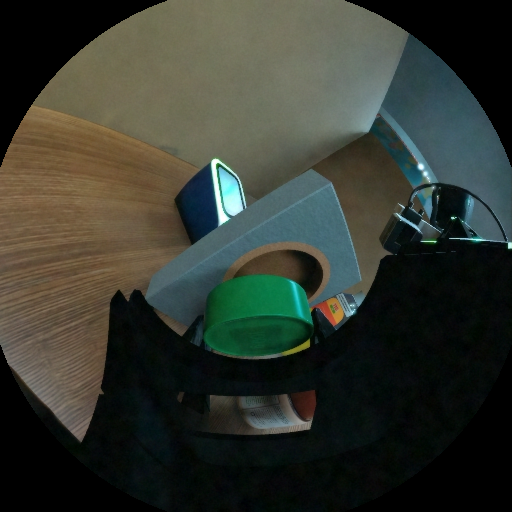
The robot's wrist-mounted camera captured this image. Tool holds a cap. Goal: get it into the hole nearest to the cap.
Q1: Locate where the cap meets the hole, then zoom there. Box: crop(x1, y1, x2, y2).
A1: crop(140, 220, 350, 430)
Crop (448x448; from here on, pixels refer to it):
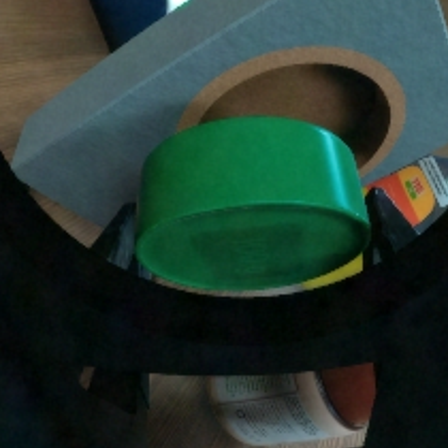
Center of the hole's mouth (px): (295,143)
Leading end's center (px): (248,186)
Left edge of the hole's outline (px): (196,163)
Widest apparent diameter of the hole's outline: 202 px
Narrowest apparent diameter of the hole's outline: 129 px
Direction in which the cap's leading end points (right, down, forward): [-0.06, -0.68, 0.73]
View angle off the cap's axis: 59°
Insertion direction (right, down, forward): [-0.12, -0.64, 0.76]
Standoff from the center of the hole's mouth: 15 mm
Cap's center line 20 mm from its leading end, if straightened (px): (256,244)
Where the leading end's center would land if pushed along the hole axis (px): (242,151)
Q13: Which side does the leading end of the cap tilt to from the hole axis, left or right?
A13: Right
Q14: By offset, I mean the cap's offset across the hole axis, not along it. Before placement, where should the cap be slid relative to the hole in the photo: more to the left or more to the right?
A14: It should be slid more to the right.
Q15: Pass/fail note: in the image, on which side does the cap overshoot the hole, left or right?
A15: Left
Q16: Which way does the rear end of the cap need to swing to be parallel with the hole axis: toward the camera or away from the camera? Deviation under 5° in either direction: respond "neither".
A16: neither
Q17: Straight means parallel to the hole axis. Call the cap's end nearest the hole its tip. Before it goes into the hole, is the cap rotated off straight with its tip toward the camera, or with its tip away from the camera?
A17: It's rotated with its tip toward the camera.
